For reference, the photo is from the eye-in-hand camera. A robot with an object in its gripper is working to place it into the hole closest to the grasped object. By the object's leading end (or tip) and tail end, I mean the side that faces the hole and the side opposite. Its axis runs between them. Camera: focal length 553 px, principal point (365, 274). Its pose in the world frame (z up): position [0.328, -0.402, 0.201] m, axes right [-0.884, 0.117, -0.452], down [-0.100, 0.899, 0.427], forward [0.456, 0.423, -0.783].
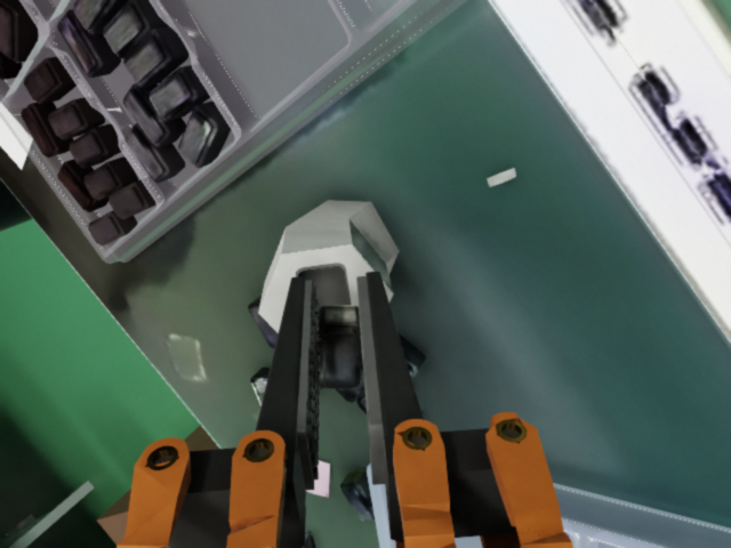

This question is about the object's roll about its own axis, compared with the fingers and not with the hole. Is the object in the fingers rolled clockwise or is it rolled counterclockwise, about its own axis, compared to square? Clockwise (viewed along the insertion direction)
Clockwise

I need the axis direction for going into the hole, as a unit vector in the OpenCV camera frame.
[-0.07, -0.42, 0.91]

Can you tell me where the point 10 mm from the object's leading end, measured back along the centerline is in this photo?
(339, 355)

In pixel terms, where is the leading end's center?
(338, 336)

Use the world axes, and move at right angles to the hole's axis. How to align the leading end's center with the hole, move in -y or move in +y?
-y

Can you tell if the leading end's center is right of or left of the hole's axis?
Right

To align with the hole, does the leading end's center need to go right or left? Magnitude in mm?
Left, 4.1 mm

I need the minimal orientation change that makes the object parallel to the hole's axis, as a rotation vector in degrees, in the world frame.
[6, -2, 4]

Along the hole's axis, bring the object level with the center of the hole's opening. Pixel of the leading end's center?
(337, 313)

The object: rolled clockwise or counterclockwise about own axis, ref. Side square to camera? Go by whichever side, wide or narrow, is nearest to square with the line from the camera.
Clockwise

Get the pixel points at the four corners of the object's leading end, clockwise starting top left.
(317, 304), (361, 304), (358, 366), (318, 366)

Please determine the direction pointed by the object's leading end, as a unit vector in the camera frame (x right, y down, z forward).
[-0.06, -0.52, 0.85]

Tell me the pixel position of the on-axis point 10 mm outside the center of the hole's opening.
(326, 317)

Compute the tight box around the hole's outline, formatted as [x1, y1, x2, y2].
[296, 265, 353, 341]

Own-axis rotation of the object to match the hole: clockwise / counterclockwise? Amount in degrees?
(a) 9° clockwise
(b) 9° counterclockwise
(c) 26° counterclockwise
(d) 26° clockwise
b

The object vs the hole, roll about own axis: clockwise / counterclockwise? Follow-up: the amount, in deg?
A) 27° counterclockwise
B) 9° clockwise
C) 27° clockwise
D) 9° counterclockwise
B

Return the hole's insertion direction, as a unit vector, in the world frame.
[0.52, 0.00, -0.85]

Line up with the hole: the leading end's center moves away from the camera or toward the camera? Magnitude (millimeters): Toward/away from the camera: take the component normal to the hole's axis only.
Toward, 4.0 mm

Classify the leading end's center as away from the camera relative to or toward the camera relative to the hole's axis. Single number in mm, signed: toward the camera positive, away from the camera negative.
-4.0

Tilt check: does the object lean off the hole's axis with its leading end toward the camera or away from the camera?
Toward

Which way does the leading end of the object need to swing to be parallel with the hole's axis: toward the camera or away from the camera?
Away

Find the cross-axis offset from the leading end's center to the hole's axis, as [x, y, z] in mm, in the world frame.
[3.1, -4.5, 1.9]

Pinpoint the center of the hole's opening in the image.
(326, 304)

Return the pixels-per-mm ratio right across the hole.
2.7
